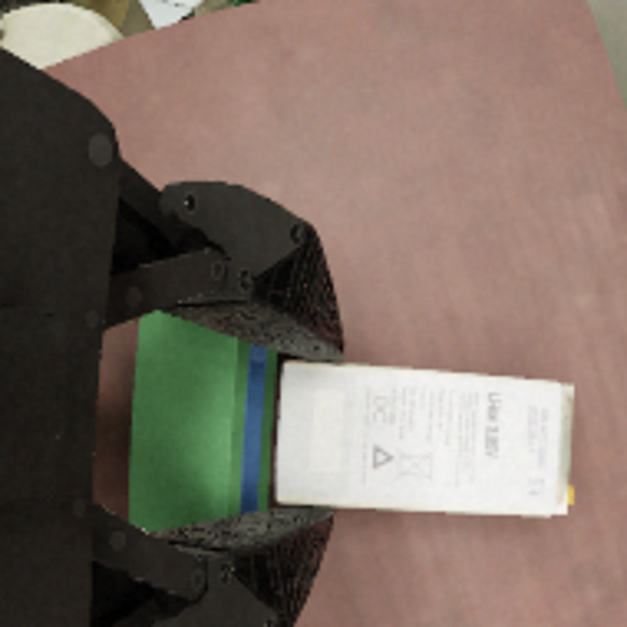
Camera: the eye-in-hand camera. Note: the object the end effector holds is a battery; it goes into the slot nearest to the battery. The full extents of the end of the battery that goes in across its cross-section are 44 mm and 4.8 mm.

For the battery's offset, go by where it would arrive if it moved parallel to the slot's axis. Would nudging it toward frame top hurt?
Yes
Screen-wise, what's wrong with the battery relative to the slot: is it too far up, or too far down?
It's too far up on the screen.
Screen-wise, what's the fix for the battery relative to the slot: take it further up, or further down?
Take it further down on the screen.
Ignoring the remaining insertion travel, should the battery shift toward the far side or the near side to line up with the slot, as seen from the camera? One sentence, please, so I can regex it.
It should shift toward the near side.
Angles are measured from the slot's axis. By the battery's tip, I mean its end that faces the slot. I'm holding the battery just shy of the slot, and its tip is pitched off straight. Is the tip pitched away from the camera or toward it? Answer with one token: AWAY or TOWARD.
TOWARD
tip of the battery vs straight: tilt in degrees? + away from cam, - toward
-19°
